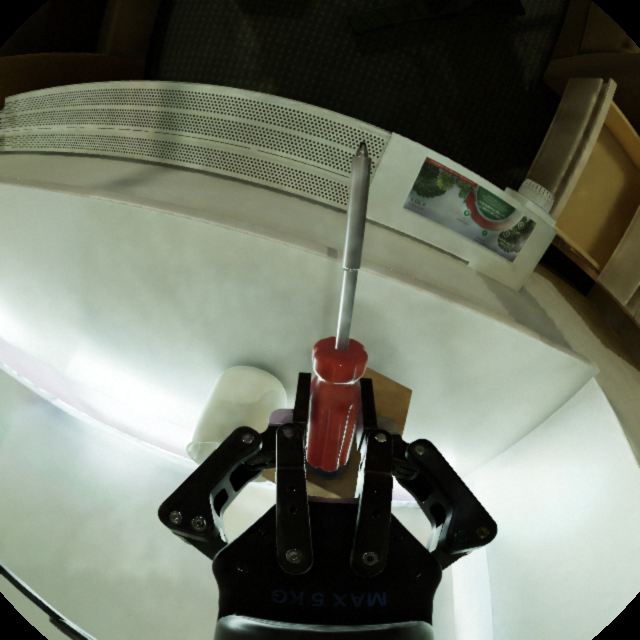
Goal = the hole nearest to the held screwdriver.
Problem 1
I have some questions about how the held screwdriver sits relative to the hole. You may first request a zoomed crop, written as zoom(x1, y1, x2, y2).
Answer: zoom(240, 320, 470, 550)
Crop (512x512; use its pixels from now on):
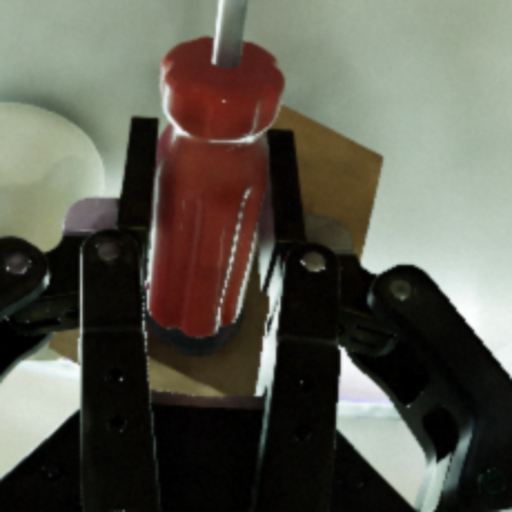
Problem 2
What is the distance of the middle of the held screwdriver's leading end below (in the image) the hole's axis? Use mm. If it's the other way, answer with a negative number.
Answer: 1.9
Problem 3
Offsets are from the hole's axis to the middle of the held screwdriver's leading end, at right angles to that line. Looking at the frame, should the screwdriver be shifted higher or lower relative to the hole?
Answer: Higher
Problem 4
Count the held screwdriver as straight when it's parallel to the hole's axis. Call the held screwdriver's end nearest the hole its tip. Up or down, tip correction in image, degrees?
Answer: Up 13.8°
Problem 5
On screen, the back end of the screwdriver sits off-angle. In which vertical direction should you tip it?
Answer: Down
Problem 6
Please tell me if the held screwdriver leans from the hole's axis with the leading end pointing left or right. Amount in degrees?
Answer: right, 12.5°
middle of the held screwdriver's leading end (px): (193, 303)
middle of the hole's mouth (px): (189, 303)
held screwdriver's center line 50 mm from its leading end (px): (210, 185)
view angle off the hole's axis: 29.6°
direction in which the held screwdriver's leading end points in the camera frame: [-0.07, 0.90, 0.43]
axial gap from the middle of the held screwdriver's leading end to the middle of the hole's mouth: 4.0 mm
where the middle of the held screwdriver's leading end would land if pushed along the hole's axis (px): (188, 308)
